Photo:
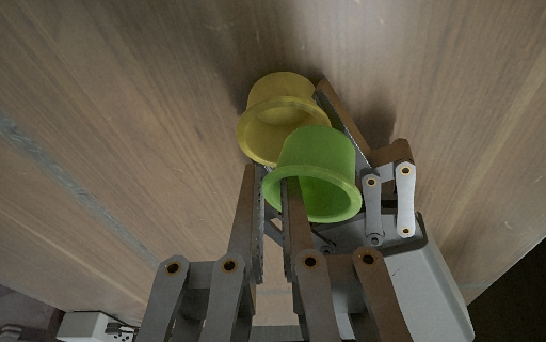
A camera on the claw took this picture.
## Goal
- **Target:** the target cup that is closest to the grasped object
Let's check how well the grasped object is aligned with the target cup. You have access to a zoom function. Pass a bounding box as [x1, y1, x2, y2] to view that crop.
[210, 0, 480, 270]
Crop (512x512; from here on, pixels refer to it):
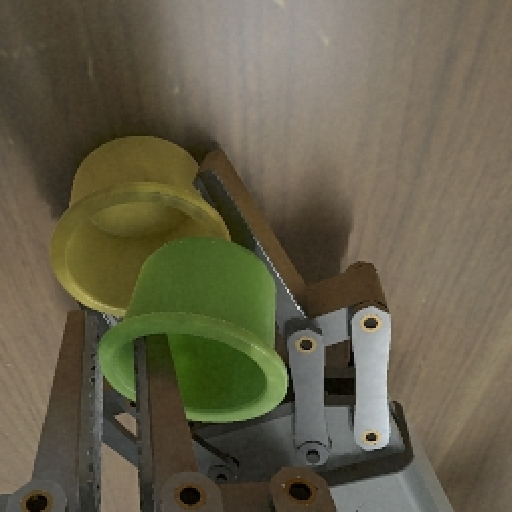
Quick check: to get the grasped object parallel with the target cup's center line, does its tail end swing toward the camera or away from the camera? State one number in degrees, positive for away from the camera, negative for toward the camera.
-2.7
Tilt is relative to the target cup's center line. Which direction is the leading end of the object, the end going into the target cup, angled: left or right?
right
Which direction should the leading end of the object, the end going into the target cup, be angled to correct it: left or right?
left
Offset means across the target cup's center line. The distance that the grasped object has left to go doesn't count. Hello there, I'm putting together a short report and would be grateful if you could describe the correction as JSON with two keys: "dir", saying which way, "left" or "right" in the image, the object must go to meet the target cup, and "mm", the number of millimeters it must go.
{"dir": "left", "mm": 20}
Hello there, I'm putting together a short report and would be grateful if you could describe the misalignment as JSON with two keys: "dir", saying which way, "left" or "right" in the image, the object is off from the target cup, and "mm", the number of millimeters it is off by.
{"dir": "right", "mm": 20}
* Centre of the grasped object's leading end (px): [208, 278]
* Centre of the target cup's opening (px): [139, 261]
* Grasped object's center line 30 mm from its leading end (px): [191, 364]
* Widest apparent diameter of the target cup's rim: 150 px
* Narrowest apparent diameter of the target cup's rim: 104 px
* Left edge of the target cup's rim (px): [65, 267]
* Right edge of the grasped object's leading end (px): [271, 285]
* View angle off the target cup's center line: 46.2 degrees
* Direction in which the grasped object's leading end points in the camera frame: [0.23, -0.81, 0.54]
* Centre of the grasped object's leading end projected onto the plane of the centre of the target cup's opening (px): [206, 261]
